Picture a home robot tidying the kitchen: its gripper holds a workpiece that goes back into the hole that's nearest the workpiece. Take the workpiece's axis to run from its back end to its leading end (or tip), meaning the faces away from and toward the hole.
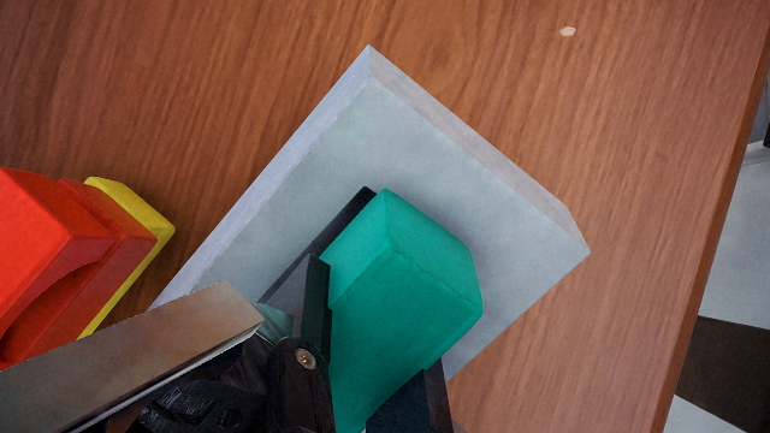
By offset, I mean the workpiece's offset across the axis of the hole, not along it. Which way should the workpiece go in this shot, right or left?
It should go left.

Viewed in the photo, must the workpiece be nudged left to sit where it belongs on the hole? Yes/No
Yes

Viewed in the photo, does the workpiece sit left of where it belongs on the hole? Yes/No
No

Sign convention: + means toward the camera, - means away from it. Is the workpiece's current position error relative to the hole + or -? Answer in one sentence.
The error is +.

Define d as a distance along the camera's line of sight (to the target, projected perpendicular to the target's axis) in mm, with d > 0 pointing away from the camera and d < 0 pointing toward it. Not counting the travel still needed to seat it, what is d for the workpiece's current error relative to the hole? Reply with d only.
-2.9

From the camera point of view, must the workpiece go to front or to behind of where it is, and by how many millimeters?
To behind, 2.9 mm
